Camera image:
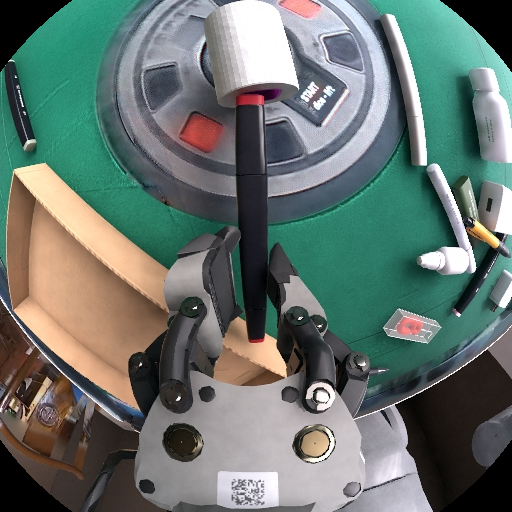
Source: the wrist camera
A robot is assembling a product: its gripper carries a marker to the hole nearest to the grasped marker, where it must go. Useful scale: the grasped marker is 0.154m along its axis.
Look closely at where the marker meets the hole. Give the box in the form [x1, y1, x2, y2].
[170, 60, 310, 200]
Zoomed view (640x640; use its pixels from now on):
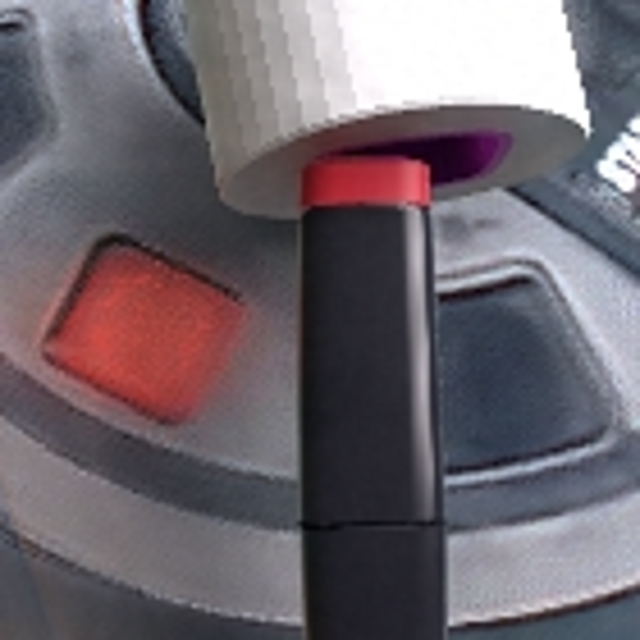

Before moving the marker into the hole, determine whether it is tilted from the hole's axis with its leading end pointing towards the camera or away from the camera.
Towards

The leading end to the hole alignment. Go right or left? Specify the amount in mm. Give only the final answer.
4.3 mm right

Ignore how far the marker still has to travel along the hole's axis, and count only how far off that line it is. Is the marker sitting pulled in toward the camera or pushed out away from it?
Pulled in toward the camera, 6.9 mm.

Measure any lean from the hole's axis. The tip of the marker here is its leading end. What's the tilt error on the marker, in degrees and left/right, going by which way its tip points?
9° right

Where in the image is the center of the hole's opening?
(406, 166)

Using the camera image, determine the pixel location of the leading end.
(362, 166)

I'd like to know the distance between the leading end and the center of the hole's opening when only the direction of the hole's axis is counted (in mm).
1.2

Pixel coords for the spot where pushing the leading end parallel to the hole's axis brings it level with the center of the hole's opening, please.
(360, 156)

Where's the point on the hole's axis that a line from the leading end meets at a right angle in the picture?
(408, 176)

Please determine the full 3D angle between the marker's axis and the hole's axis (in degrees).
10
